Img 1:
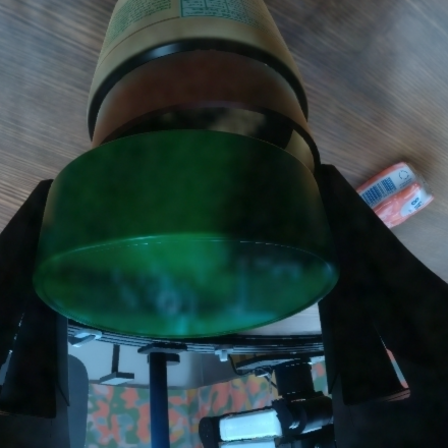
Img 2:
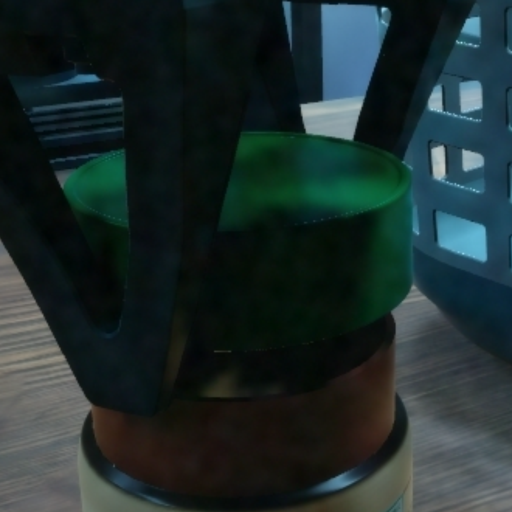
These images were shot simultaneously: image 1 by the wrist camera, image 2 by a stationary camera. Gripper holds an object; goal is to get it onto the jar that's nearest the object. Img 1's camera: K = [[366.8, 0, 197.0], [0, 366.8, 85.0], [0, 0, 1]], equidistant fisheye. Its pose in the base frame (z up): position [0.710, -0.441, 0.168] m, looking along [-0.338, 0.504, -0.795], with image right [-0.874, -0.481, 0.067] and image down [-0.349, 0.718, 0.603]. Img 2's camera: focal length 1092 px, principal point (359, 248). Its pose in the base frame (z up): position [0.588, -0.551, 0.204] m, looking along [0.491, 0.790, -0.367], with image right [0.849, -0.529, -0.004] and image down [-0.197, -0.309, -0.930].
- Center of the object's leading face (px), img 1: (184, 224)
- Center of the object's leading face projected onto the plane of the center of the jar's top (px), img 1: (182, 200)

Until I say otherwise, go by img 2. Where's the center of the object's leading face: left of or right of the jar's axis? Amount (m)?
Right, 0.0007 m

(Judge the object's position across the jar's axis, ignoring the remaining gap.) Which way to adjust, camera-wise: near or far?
Near.
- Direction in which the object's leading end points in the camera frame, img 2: [0.01, 0.93, 0.36]
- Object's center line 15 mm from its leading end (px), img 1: (186, 281)
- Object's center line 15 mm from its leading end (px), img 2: (241, 204)
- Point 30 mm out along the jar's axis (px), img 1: (216, 306)
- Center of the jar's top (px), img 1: (204, 192)
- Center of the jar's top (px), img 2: (243, 325)
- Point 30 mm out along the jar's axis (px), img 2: (235, 176)
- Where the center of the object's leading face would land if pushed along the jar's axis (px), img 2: (246, 311)
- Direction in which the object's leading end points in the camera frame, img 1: [-0.06, -0.61, 0.79]
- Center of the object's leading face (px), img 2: (244, 277)

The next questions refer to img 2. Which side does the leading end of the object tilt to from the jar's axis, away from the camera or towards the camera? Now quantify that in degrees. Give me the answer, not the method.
Towards, 0.7°

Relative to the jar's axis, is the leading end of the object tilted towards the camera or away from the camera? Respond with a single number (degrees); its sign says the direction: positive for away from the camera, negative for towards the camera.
-0.7
